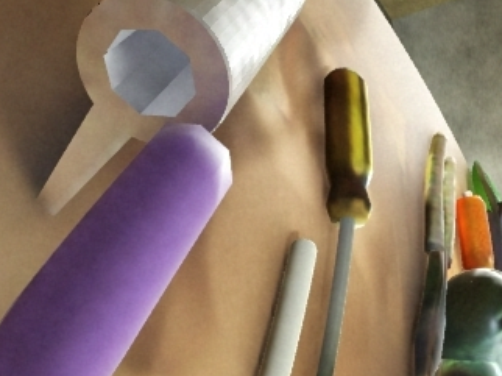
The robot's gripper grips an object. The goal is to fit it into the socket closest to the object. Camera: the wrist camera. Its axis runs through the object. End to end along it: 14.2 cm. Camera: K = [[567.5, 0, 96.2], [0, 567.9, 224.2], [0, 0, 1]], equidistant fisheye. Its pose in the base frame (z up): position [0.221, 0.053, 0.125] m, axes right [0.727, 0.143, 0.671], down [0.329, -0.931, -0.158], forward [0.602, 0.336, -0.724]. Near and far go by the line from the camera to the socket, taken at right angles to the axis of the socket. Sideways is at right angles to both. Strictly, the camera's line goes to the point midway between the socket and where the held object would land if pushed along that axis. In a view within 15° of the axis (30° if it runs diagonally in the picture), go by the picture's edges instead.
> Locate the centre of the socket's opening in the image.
[148, 74]
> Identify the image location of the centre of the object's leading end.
[190, 161]
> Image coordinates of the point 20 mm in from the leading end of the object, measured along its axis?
[120, 256]
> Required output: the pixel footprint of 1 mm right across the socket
7.0
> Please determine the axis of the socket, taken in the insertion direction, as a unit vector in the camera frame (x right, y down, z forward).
[0.51, -0.61, 0.61]
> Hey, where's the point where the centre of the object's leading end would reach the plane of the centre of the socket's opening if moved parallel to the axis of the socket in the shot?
[206, 139]
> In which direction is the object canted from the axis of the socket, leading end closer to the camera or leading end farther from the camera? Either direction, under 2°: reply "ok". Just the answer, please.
ok
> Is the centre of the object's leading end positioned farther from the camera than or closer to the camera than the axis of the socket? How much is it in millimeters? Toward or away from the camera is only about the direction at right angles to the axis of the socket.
2.1 mm farther
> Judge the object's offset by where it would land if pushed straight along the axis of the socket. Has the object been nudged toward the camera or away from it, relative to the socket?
Away from it
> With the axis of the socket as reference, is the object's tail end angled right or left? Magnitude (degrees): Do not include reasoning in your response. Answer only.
0°
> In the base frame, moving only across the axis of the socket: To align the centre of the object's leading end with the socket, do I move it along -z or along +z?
-z
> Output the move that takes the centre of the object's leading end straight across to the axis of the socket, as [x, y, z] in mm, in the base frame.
[-10.3, 6.5, -2.7]
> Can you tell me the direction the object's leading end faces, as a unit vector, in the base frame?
[0.53, 0.85, -0.01]
